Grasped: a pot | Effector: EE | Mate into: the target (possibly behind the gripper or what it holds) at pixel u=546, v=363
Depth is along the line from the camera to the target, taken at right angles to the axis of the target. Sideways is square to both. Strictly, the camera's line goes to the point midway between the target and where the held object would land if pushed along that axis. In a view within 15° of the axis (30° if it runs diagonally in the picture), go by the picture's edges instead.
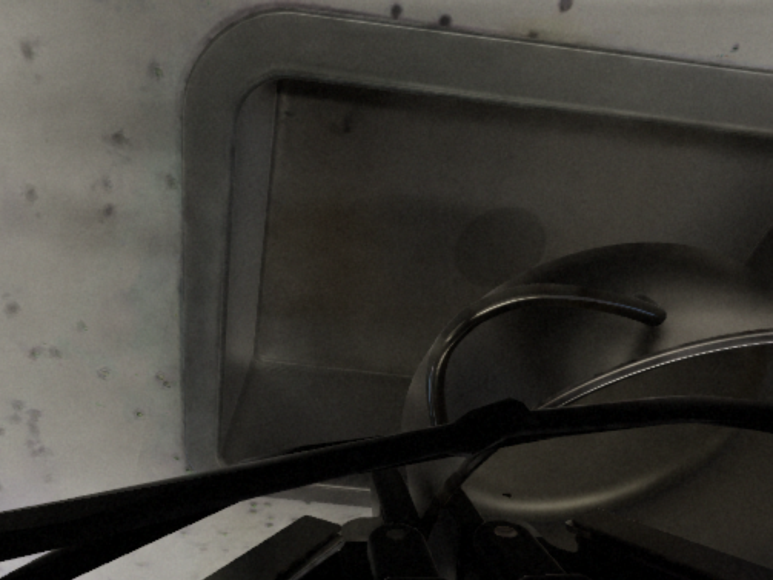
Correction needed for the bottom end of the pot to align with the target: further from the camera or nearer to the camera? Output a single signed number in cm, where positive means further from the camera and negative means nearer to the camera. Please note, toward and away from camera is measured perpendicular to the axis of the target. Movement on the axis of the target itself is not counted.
-0.83
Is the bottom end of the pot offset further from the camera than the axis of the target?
yes
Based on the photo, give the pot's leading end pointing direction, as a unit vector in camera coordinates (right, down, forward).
[0.00, -0.59, 0.81]
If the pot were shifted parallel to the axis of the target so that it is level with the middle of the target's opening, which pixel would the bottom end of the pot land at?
(562, 375)
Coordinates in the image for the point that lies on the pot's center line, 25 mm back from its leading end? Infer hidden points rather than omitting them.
(606, 445)
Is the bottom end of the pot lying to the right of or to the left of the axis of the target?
right
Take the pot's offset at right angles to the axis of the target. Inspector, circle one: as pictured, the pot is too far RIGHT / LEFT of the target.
Right
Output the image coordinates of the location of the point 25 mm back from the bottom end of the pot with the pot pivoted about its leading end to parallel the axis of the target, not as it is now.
(600, 449)
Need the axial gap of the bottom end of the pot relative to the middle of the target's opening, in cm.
1.00
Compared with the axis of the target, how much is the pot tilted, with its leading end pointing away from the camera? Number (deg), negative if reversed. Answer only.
2
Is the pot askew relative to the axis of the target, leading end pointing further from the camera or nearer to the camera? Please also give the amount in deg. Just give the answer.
2 degrees further
